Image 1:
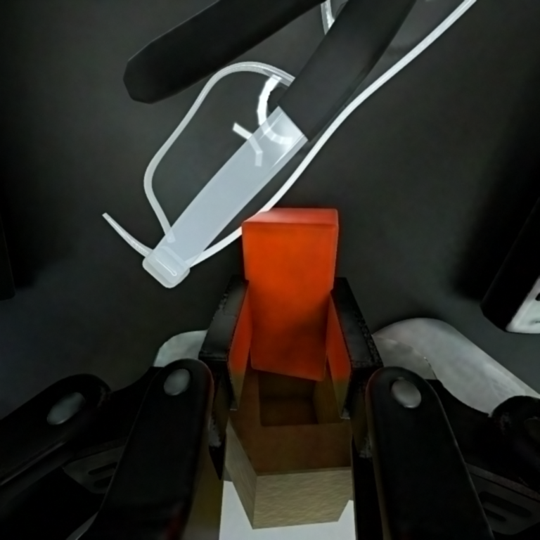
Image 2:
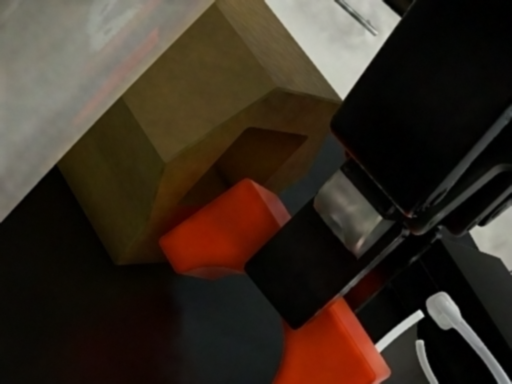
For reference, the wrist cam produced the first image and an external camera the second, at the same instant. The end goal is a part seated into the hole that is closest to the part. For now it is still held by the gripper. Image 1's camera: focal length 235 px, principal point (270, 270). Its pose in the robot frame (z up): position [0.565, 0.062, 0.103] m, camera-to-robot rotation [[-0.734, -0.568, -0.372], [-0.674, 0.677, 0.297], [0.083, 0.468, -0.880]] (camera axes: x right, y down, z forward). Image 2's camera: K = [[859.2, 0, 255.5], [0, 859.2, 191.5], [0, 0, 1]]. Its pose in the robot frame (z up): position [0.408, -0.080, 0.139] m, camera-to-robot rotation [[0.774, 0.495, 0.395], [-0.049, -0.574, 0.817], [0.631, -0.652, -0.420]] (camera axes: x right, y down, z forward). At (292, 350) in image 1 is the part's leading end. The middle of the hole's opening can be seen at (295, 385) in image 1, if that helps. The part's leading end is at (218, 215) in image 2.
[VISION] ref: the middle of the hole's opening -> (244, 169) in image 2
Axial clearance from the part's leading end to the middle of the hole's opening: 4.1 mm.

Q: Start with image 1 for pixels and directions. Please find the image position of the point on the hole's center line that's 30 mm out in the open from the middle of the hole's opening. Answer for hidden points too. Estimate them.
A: (305, 328)
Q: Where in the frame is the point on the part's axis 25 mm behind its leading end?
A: (293, 302)
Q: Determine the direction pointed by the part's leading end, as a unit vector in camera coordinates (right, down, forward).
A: [0.02, 0.92, 0.40]
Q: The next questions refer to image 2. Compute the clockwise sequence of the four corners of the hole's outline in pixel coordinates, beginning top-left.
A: (247, 126), (310, 136), (241, 206), (175, 205)
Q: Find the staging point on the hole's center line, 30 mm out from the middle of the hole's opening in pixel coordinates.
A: (304, 255)
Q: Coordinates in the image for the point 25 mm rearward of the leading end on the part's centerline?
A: (265, 290)
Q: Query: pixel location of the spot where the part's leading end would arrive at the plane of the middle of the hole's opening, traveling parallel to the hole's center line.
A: (211, 203)
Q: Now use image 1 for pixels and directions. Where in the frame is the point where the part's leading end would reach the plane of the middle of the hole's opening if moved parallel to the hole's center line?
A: (291, 356)
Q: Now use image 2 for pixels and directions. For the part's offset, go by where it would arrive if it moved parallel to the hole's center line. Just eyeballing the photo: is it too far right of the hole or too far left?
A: It's too far left.
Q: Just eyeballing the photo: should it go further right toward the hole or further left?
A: It should go further right.
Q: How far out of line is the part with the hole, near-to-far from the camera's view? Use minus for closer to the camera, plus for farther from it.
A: +7 mm
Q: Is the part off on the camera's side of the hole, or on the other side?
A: the other side
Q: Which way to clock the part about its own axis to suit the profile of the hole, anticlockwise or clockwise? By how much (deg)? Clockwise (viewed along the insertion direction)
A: anticlockwise, 19°
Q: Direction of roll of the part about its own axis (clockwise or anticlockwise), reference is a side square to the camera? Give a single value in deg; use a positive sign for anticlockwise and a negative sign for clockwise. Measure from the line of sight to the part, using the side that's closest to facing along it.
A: 12
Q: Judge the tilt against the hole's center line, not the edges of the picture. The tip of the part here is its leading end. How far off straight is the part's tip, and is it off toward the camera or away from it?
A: 6°, toward the camera
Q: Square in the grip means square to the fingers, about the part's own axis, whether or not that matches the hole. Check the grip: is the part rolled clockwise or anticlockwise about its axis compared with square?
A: clockwise
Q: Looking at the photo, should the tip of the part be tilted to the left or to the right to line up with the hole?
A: To the left.
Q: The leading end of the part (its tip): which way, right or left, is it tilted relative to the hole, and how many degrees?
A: Right, 2°
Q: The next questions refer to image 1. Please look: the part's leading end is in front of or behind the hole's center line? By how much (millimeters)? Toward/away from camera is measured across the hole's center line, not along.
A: behind, 14 mm
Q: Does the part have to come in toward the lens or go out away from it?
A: in
